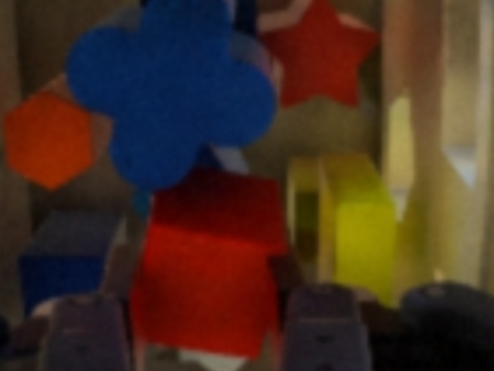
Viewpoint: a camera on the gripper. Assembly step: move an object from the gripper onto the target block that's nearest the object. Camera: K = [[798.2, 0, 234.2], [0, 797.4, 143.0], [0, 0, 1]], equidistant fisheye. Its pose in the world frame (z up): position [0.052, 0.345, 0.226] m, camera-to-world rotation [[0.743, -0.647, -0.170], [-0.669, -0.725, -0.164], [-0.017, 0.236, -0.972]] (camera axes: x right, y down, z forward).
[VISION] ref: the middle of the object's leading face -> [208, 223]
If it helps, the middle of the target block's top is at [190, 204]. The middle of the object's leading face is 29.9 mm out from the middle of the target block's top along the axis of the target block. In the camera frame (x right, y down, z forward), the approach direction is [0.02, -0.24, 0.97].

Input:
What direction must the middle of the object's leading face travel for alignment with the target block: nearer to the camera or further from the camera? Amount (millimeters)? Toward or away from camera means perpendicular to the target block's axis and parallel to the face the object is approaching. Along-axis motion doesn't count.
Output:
6.0 mm further

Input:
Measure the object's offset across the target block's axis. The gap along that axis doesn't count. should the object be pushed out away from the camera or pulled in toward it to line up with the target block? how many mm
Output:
pushed out away from the camera, 6.0 mm

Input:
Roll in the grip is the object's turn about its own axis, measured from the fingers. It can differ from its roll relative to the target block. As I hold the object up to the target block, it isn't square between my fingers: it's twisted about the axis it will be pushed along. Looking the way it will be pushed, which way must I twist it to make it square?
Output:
Counterclockwise

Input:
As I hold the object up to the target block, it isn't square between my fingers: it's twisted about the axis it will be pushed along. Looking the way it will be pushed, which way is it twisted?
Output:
Clockwise

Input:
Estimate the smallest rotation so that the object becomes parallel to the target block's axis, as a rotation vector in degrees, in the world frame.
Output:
[-7, 2, 0]

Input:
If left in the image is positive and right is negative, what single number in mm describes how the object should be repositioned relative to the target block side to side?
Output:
+5.6 mm

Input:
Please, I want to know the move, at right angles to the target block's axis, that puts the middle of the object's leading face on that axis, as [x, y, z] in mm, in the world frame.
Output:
[-8.2, 0.9, 0.0]

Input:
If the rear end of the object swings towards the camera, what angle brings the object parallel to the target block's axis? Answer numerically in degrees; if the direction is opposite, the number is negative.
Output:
6

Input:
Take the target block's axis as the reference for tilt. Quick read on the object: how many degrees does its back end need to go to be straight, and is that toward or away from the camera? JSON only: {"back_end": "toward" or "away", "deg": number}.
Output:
{"back_end": "toward", "deg": 6}

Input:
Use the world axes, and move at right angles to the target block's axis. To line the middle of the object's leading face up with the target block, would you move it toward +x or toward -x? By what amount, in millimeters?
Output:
8.2 mm -x

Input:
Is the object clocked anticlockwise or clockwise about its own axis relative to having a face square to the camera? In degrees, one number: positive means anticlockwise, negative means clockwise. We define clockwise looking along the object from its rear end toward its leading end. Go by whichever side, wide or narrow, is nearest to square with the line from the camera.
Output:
-12

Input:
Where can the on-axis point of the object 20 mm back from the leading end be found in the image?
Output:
[209, 263]

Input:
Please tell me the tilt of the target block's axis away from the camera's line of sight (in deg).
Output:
19

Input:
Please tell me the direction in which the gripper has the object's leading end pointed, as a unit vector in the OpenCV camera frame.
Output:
[-0.04, -0.35, 0.94]

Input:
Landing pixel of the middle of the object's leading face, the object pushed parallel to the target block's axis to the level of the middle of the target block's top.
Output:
[213, 188]

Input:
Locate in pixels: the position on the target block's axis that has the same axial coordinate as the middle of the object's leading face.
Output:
[181, 241]
